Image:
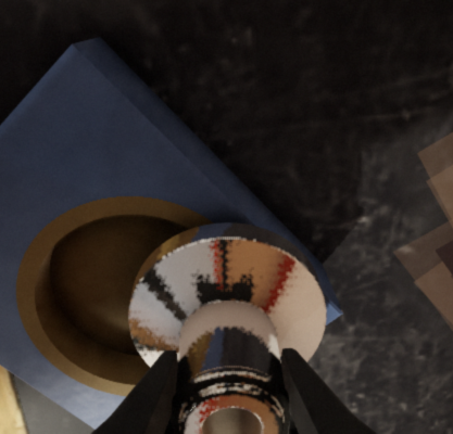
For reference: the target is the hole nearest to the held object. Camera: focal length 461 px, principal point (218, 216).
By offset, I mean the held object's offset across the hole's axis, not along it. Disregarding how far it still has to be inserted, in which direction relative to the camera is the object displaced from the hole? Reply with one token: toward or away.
toward
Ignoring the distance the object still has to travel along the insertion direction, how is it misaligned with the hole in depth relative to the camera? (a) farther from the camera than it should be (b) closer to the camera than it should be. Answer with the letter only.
b
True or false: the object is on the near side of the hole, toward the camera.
True
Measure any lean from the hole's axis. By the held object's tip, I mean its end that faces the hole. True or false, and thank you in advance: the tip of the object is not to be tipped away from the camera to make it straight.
False
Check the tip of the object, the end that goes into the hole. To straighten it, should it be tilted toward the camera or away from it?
Away from it
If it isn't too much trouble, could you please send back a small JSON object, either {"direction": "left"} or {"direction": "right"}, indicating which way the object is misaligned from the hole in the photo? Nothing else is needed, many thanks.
{"direction": "right"}
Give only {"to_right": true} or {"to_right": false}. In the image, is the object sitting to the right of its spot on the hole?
{"to_right": true}
